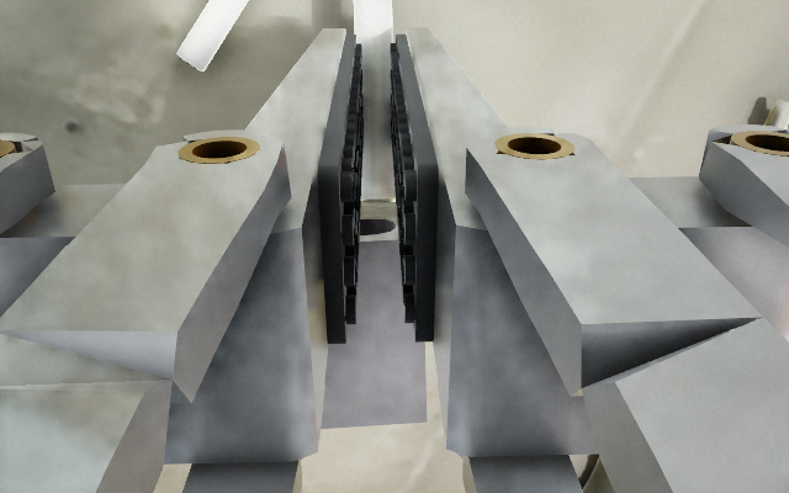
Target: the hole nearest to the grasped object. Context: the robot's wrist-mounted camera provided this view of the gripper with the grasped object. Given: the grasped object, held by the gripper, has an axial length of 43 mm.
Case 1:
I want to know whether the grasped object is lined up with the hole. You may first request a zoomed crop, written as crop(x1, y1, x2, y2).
crop(250, 0, 520, 270)
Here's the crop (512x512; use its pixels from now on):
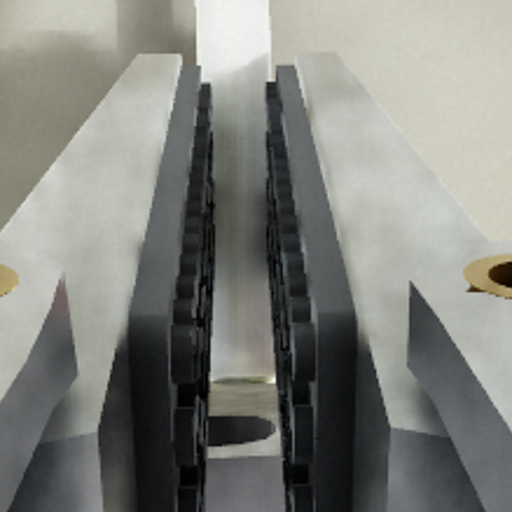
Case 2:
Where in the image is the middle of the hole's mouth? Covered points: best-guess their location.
(209, 431)
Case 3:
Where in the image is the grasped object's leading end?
(244, 381)
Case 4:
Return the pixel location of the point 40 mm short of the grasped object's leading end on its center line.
(232, 11)
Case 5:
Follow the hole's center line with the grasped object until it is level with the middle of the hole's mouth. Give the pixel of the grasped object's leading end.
(245, 411)
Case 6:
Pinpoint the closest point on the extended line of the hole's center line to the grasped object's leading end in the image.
(207, 400)
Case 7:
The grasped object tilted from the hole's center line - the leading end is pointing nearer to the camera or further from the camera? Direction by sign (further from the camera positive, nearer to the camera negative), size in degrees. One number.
-21.2
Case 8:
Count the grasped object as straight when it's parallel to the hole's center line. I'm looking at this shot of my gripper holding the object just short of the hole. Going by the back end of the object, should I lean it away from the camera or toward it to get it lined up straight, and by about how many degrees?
Toward the camera, 21.2°
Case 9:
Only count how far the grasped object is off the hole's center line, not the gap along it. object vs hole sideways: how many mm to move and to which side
3.8 mm, left
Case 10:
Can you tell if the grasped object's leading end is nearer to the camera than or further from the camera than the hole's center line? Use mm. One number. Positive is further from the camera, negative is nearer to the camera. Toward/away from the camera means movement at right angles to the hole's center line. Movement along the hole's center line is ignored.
+7.2
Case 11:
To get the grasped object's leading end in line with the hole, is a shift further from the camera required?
No
